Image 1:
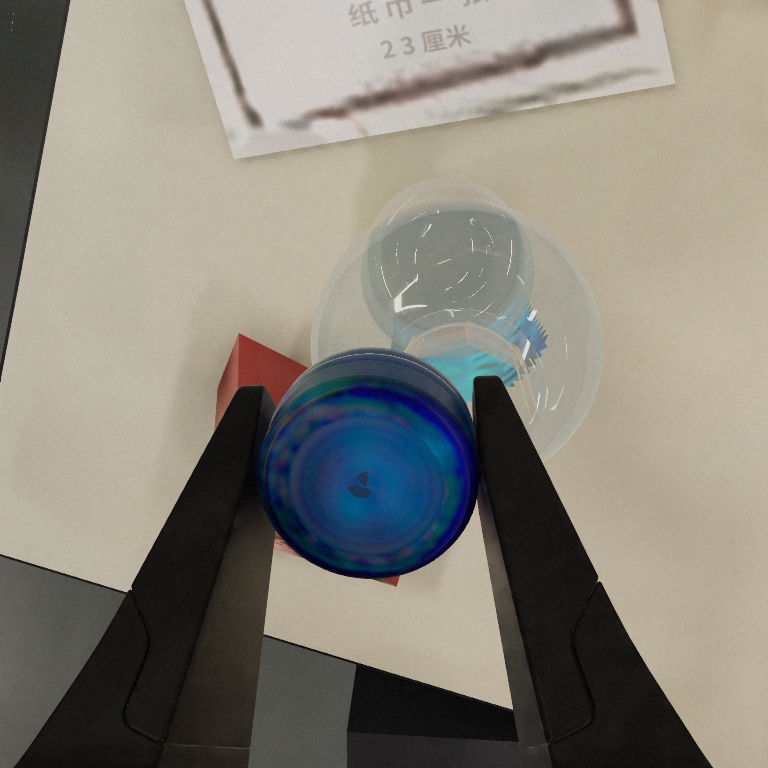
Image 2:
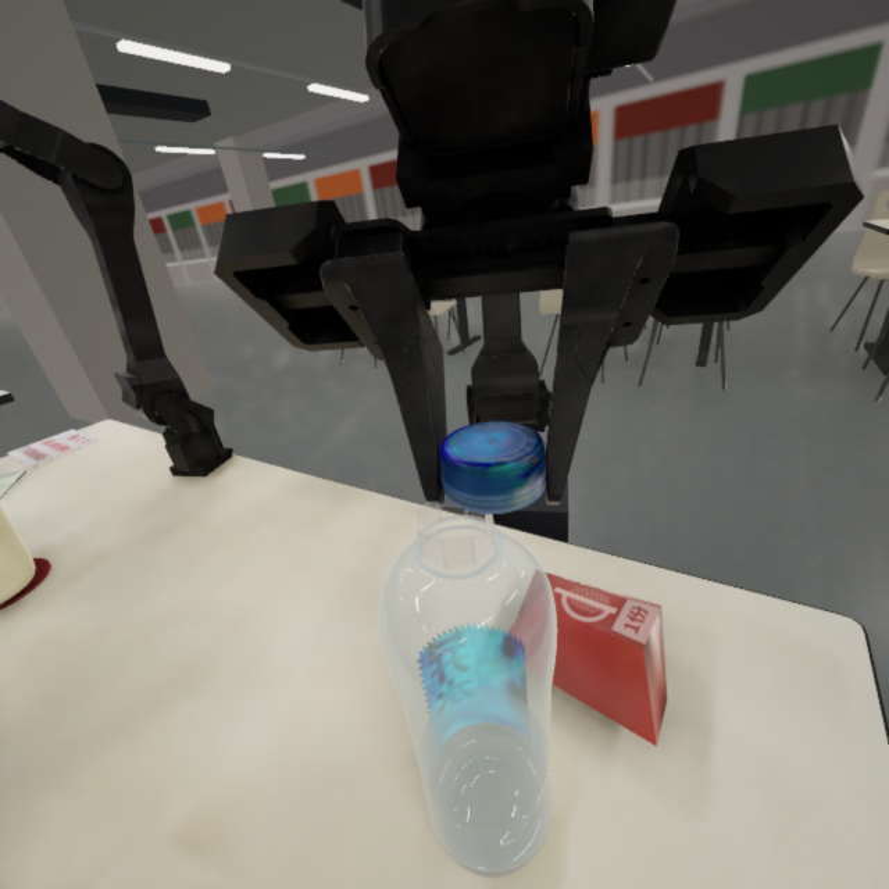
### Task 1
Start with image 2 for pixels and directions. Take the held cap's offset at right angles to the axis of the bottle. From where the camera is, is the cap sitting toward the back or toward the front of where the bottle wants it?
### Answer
front
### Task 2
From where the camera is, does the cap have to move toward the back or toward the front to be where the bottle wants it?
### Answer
back
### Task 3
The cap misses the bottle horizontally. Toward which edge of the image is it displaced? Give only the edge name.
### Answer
right
